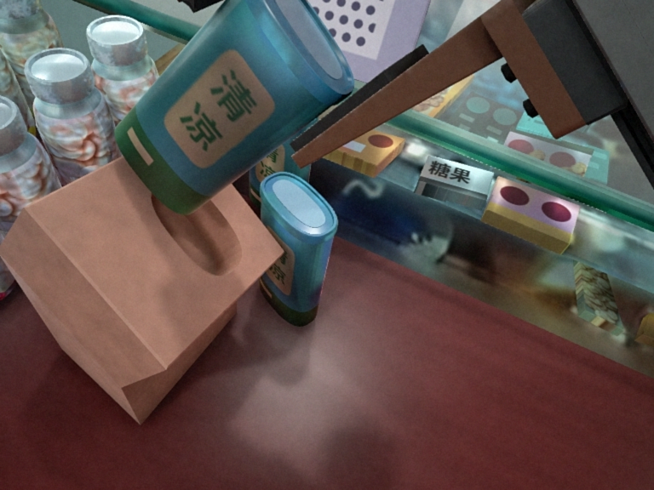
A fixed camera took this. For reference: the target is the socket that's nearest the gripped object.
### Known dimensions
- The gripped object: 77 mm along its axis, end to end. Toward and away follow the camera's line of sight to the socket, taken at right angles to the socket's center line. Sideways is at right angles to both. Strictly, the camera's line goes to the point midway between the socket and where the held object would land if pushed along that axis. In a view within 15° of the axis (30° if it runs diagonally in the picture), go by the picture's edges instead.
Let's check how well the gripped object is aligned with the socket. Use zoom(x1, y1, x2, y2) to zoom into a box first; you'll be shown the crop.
zoom(0, 0, 400, 400)
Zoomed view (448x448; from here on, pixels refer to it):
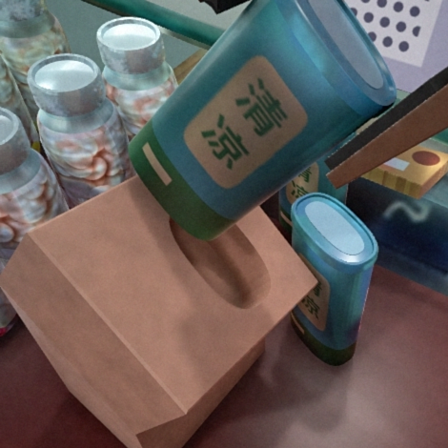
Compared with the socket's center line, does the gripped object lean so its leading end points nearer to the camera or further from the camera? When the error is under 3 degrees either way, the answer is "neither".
Nearer
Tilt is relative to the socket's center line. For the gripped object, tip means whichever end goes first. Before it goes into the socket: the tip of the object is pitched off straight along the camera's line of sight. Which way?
Toward the lens
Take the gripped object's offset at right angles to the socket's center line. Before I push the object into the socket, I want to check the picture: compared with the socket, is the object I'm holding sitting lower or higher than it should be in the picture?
higher
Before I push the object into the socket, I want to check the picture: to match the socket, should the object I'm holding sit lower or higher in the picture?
lower
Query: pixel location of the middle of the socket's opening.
(222, 252)
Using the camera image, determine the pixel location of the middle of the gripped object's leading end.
(179, 187)
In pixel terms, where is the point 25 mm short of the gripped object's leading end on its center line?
(222, 146)
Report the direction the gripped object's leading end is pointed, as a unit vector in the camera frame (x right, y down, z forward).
[-0.70, 0.38, 0.61]
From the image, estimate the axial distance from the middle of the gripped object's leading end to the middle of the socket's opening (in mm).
7.5
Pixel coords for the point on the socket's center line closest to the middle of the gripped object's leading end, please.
(233, 244)
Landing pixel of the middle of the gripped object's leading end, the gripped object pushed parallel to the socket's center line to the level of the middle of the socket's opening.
(169, 197)
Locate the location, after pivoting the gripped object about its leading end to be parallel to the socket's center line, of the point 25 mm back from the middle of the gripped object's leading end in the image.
(216, 148)
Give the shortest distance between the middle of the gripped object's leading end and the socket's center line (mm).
24.4
